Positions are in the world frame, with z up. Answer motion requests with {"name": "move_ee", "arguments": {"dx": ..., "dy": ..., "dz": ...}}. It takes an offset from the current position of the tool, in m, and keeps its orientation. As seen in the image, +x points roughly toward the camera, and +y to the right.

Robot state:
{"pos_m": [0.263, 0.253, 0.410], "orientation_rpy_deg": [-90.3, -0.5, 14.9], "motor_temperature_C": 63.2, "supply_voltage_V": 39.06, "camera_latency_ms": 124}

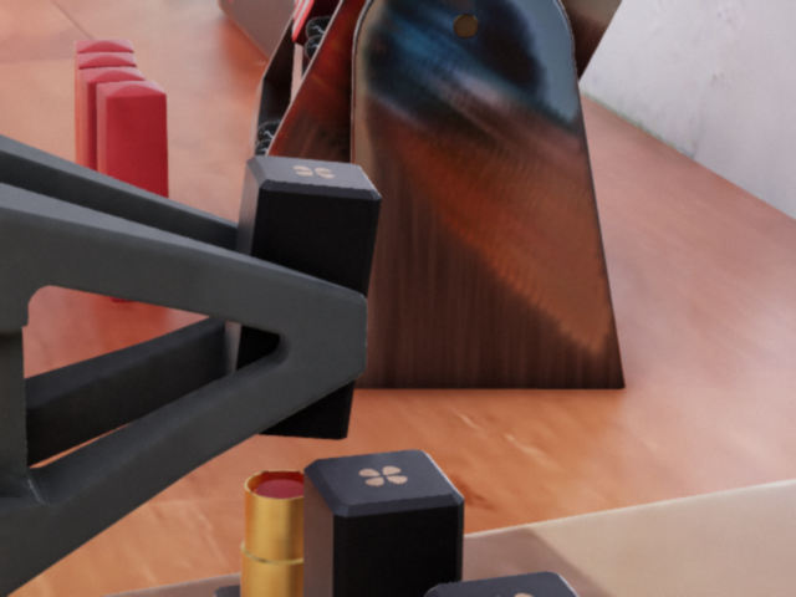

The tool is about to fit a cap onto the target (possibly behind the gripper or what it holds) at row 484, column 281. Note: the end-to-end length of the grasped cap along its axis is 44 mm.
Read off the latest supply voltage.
39.06 V
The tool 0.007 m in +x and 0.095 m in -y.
{"name": "move_ee", "arguments": {"dx": 0.007, "dy": -0.095, "dz": 0.000}}
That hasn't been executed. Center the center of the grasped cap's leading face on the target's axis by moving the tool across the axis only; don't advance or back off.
{"name": "move_ee", "arguments": {"dx": 0.002, "dy": 0.000, "dz": 0.000}}
